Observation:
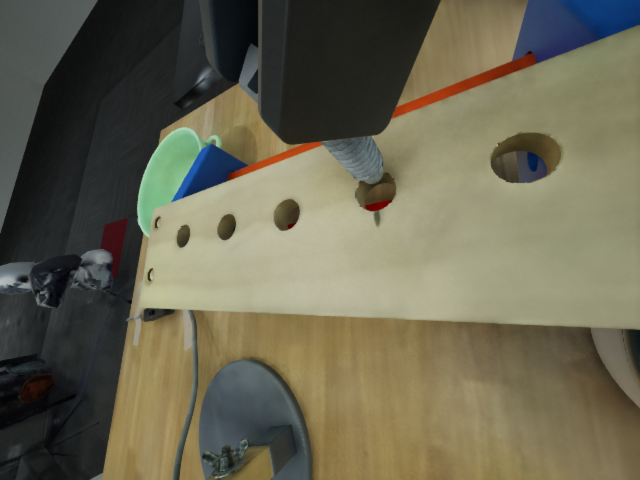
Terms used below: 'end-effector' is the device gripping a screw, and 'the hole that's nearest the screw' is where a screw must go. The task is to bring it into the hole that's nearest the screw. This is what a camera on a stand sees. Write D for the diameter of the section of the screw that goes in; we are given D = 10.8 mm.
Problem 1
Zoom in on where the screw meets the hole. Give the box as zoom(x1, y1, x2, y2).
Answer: zoom(310, 110, 440, 240)
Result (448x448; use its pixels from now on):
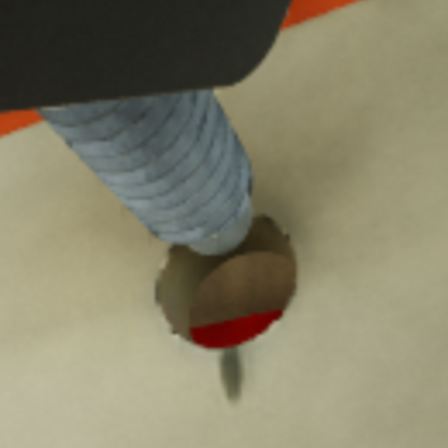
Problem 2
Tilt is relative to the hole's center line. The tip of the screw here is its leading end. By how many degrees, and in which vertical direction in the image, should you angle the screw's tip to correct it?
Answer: 1.8° down
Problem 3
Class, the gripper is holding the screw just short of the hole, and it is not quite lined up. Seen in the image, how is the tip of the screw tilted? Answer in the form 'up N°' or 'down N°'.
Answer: up 1.8°
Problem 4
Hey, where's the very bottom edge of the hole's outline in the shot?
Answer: (227, 346)
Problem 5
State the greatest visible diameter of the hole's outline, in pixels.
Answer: 146 px
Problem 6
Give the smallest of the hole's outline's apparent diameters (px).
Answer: 123 px
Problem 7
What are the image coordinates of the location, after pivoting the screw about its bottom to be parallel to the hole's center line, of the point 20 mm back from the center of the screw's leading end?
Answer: (145, 118)
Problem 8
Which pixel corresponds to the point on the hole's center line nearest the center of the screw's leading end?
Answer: (218, 273)
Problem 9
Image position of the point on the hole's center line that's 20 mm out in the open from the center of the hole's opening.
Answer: (152, 192)
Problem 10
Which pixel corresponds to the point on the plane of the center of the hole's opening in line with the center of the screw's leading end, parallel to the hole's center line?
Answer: (224, 230)
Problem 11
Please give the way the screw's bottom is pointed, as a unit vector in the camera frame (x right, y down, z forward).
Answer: [0.49, 0.14, 0.86]
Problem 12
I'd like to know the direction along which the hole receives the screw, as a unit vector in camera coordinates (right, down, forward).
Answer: [0.50, 0.17, 0.85]
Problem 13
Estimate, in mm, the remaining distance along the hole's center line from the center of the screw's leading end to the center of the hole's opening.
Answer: 1.9 mm
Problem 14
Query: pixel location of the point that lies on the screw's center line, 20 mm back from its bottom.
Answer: (147, 125)
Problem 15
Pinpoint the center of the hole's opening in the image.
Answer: (224, 280)
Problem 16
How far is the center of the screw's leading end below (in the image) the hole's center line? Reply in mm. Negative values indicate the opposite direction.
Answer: -5.5
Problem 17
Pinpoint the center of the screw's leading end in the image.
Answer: (218, 223)
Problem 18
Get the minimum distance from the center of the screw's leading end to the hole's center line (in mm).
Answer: 5.5 mm
